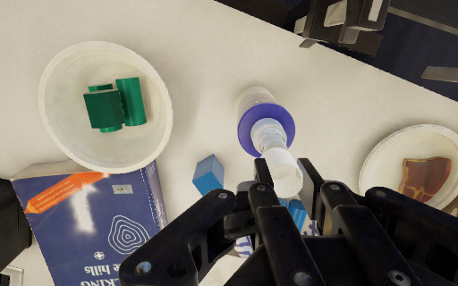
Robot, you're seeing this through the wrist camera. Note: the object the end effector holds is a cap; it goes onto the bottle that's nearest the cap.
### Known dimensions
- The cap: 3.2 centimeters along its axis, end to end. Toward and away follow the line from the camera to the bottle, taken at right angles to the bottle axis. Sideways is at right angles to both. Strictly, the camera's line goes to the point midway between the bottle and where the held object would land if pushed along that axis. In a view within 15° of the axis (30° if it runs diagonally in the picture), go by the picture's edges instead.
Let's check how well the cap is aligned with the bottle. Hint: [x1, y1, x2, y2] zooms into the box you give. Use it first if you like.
[220, 110, 320, 210]
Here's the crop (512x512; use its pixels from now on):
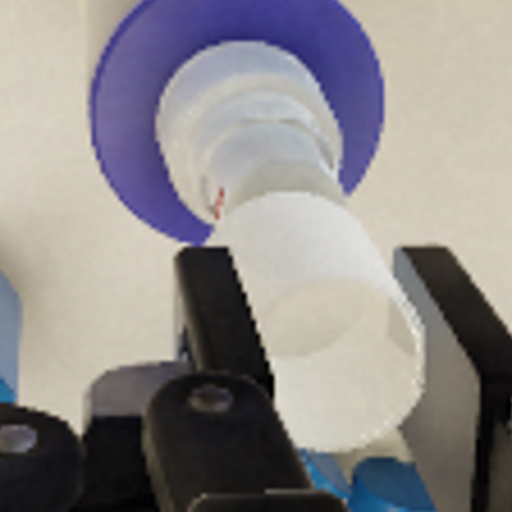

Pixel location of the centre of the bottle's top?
(286,222)

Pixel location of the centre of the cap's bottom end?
(286,279)

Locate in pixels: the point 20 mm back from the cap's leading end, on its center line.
(315,330)

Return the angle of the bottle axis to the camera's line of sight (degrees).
23.0

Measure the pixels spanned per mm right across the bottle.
7.5

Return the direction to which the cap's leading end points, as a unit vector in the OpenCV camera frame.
[0.00, -0.23, 0.97]

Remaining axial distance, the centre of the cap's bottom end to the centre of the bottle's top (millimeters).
2.0 mm

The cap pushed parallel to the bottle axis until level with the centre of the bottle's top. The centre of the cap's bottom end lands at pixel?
(284,273)

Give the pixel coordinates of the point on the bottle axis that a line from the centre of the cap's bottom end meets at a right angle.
(289,227)

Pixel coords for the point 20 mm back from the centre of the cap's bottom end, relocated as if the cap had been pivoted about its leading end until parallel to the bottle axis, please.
(312,344)

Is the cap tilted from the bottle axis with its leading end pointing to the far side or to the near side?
Far side

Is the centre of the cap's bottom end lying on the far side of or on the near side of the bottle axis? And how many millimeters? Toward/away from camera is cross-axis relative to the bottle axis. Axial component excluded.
6.9 mm to the far side

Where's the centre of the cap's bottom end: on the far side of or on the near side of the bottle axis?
Far side

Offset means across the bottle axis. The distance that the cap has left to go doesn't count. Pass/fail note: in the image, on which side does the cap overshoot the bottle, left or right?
Left

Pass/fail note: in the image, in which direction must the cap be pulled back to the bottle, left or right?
Right

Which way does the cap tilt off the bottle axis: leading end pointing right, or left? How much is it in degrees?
2.8° left

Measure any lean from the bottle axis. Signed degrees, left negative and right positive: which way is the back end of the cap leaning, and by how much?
+2.8°

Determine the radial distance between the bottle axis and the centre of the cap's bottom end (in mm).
7.5
